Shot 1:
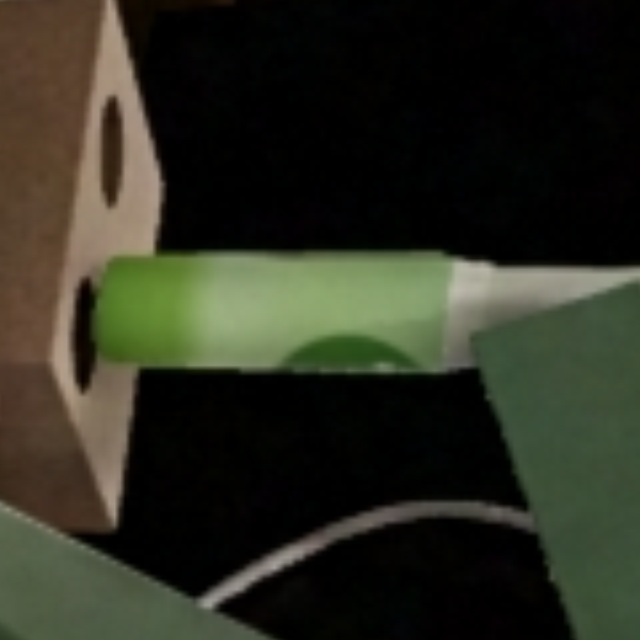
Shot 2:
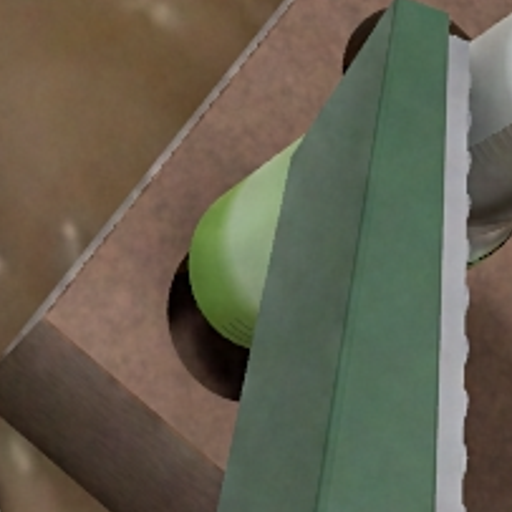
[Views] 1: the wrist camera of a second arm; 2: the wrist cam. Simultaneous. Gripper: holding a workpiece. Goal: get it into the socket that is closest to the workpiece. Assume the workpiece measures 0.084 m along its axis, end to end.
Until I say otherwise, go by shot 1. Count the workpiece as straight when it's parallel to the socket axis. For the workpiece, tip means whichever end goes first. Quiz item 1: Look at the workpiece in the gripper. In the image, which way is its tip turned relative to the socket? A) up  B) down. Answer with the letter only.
A
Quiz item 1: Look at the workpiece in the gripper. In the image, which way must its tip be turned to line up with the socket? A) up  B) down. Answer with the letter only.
B
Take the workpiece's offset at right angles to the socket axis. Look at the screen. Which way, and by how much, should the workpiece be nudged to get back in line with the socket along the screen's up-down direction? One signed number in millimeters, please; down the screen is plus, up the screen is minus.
+4.3 mm
